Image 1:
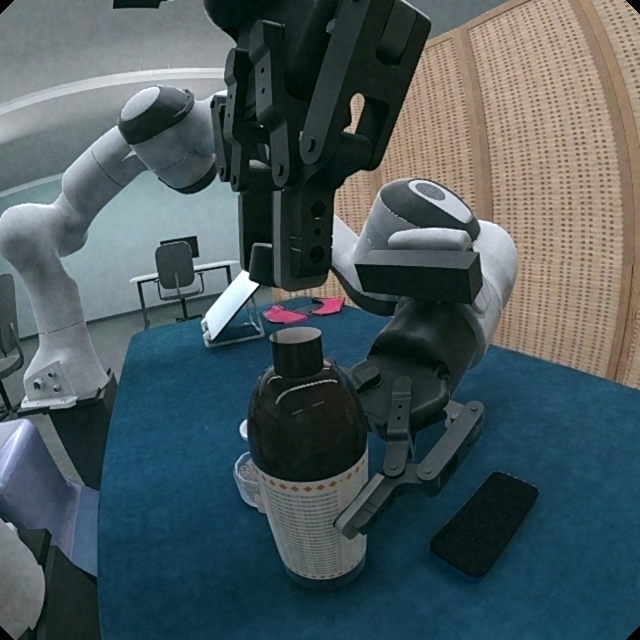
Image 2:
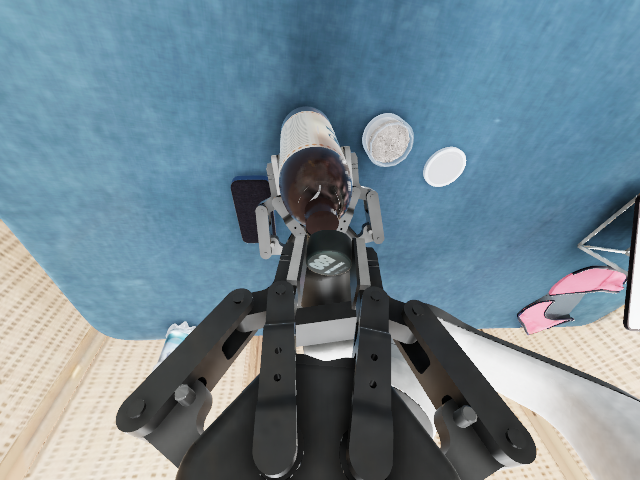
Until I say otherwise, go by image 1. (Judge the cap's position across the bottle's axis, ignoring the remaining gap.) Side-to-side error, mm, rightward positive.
-4.4 mm
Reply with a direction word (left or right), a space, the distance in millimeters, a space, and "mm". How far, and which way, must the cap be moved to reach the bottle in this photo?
right 4.4 mm
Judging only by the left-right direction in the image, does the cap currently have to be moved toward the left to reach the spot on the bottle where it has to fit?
No
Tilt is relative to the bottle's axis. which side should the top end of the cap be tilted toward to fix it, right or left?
left
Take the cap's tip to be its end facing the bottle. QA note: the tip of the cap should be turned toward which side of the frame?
Right
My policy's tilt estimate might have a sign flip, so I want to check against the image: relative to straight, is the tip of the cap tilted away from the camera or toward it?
The tip is tilted away from the camera.
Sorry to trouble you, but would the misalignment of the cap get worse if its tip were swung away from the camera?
Yes
